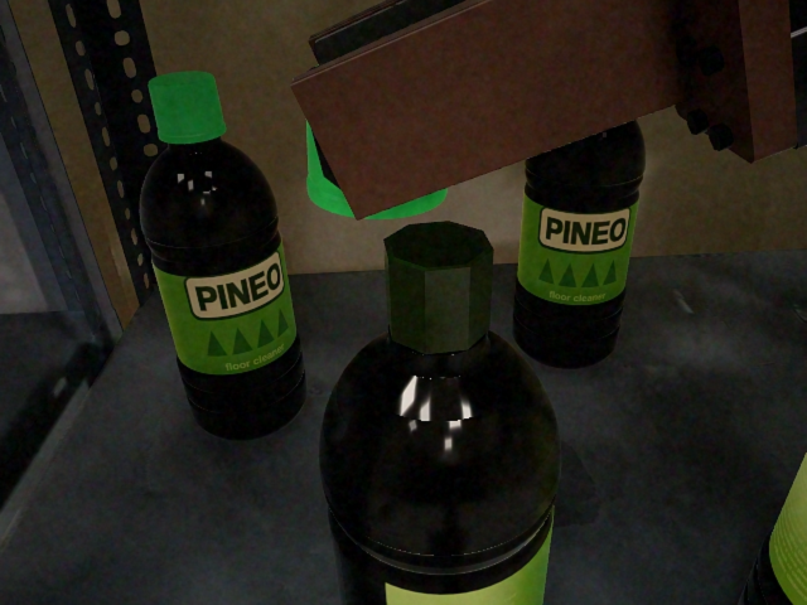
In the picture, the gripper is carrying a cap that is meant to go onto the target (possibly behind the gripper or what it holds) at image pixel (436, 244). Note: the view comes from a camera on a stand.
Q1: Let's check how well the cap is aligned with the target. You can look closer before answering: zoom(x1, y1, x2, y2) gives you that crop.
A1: zoom(190, 40, 560, 410)
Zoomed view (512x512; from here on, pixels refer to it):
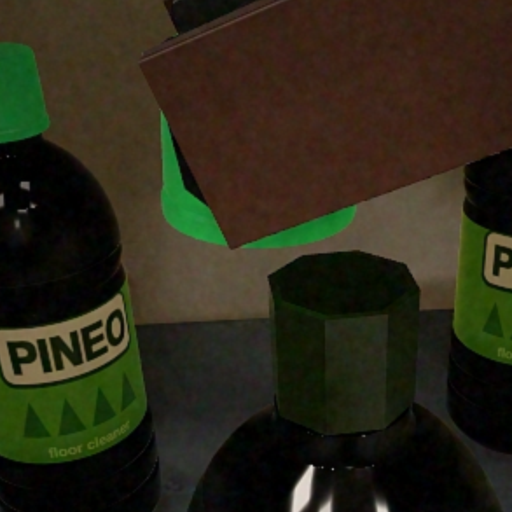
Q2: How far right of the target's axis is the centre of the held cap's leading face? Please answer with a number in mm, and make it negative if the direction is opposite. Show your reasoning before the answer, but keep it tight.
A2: Leading end at (259, 208), target at (341, 282)
Gap along the axis ≈ 11.4 mm
Pushed straight on, it lands at (263, 273)
Its miss has a component of 77.5 px left
Scale that way ≈ 6.16 px/mm
Offset = 77.5 / 6.16 = 12.6 mm
=> -12.6
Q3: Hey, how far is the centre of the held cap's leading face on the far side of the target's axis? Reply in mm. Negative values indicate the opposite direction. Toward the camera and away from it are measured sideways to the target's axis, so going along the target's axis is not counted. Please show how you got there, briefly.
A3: Leading end at (259, 208), target at (341, 282)
Gap along the axis ≈ 11.4 mm
Pushed straight on, it lands at (263, 273)
Its miss has a component of 12.1 px away from the camera
Scale that way ≈ 2.77 px/mm
Offset = 12.1 / 2.77 = 4.4 mm
=> +4.4
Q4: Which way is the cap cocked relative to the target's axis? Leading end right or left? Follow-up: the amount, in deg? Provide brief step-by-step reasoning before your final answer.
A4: Leading end at (259, 208)
10 mm back along its center line: (259, 146)
If it were straight, that would be at (255, 146)
The difference has a component of 3.9 px right
At about 6.6 px/mm, that's 3.9 / 6.6 = 0.6 mm
Its top leans asin(0.6 / 10) = 3° that way, so its leading end points left
=> 3° left
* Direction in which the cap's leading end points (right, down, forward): [-0.02, 0.84, 0.54]
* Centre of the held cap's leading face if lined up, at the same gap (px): (340, 215)
